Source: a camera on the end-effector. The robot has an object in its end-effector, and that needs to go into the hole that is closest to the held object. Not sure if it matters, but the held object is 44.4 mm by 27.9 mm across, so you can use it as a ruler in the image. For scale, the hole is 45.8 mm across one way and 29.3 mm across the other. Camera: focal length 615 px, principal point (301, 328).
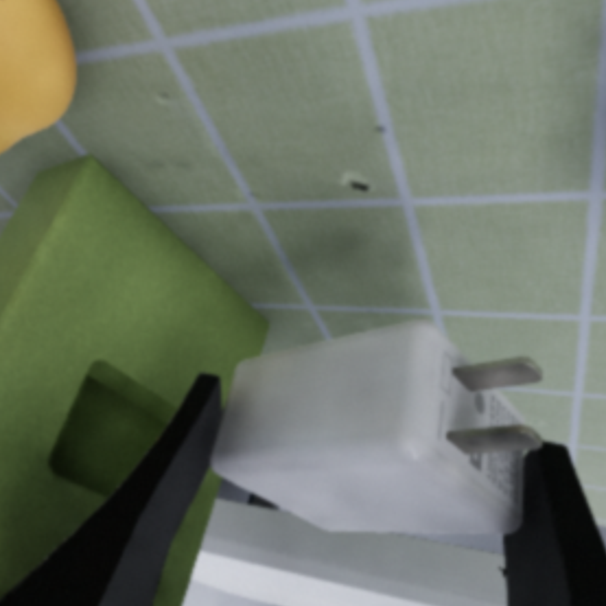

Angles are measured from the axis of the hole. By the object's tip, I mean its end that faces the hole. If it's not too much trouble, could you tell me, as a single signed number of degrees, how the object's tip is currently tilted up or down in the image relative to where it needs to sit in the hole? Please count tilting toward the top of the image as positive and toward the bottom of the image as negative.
-6°
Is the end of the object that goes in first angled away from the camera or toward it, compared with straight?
away
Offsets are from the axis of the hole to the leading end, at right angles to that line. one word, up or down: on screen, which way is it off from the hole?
up
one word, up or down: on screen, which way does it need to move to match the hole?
down
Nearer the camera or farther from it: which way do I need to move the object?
Nearer the camera.
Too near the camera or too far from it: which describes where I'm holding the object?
Too far from it.
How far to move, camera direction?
13 mm toward the camera.
